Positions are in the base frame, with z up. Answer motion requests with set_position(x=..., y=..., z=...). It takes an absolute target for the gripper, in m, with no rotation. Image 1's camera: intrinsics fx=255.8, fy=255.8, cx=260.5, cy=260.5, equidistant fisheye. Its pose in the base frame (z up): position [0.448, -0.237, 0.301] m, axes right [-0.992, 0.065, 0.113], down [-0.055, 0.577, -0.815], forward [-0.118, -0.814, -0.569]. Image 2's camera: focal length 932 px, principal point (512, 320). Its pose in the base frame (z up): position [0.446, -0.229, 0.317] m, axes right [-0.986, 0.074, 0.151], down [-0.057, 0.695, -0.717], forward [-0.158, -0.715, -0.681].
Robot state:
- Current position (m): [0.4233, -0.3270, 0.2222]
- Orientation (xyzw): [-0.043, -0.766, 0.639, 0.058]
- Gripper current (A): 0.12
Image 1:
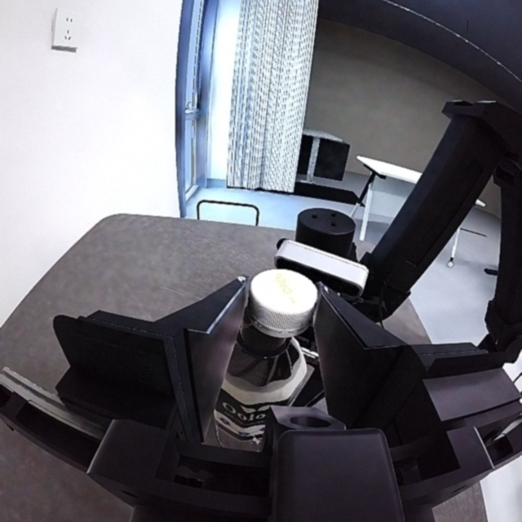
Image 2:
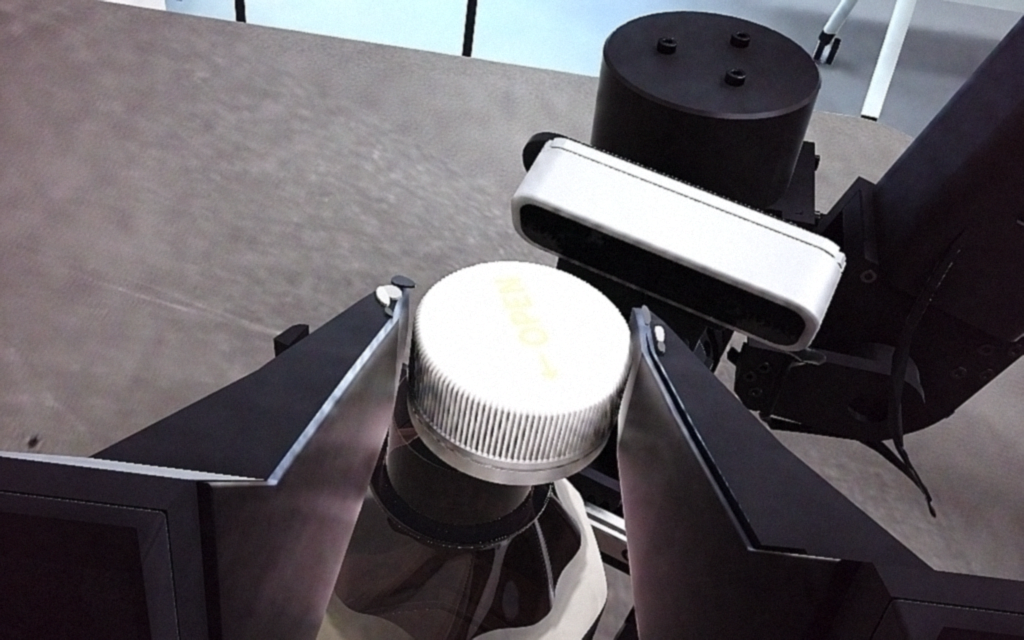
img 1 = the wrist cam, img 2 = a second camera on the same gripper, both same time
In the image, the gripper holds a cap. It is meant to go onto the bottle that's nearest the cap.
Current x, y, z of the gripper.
[0.4233, -0.3270, 0.2222]
